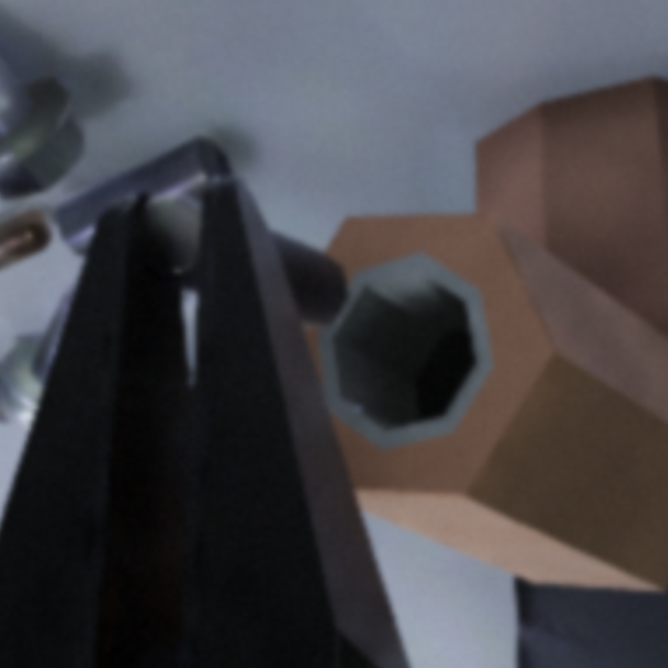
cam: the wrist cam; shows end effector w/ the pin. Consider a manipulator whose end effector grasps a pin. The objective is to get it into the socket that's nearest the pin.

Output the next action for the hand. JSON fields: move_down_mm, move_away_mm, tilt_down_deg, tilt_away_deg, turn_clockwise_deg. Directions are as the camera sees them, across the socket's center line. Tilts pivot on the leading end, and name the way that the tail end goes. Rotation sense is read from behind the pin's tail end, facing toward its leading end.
{"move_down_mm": 0.4, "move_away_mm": -4.5, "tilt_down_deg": -4, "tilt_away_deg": 7, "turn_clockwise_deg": 0}

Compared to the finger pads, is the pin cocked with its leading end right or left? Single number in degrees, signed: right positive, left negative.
8
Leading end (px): [313, 290]
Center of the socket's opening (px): [403, 349]
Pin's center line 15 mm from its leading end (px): [207, 250]
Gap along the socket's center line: 4.9 mm
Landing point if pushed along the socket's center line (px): [350, 311]
